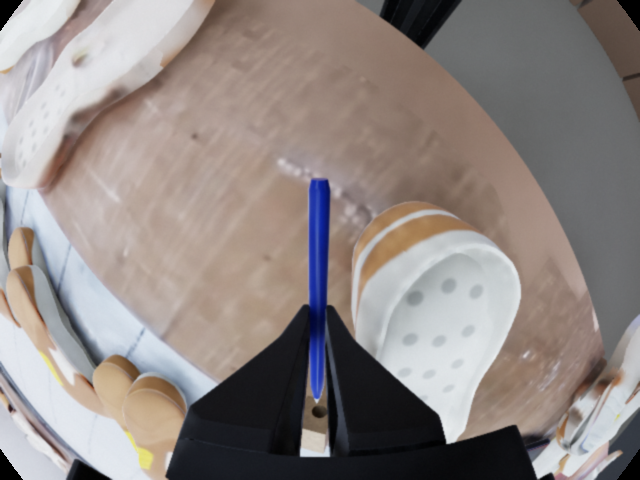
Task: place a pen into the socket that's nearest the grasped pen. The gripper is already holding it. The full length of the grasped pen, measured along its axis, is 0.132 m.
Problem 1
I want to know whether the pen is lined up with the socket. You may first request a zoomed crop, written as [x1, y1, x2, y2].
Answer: [270, 360, 370, 460]
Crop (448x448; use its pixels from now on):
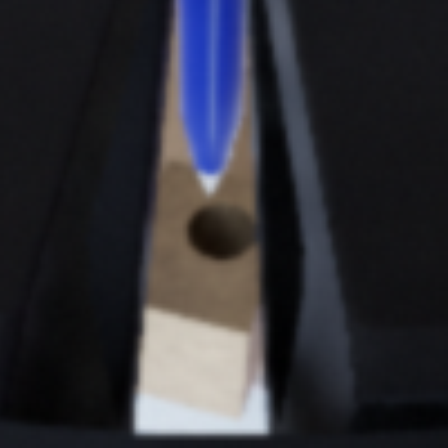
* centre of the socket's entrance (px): [221, 231]
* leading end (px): [210, 190]
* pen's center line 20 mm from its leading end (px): [211, 111]
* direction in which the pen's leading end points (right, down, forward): [-0.01, 0.92, 0.39]
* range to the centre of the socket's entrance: 18.1 cm
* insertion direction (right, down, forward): [-0.02, 0.91, 0.41]
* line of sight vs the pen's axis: 31.7 degrees
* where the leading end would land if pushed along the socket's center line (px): [209, 222]
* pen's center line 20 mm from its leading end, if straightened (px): [212, 113]
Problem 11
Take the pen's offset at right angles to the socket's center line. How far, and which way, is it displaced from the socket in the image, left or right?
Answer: 1.8 mm left
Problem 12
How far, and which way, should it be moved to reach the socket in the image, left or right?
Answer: 1.8 mm right
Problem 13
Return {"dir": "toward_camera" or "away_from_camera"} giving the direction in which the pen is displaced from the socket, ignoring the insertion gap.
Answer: {"dir": "away_from_camera"}
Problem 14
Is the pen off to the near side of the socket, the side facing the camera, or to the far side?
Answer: far
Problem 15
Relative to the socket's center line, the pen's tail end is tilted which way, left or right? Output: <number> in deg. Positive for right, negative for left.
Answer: -0.3
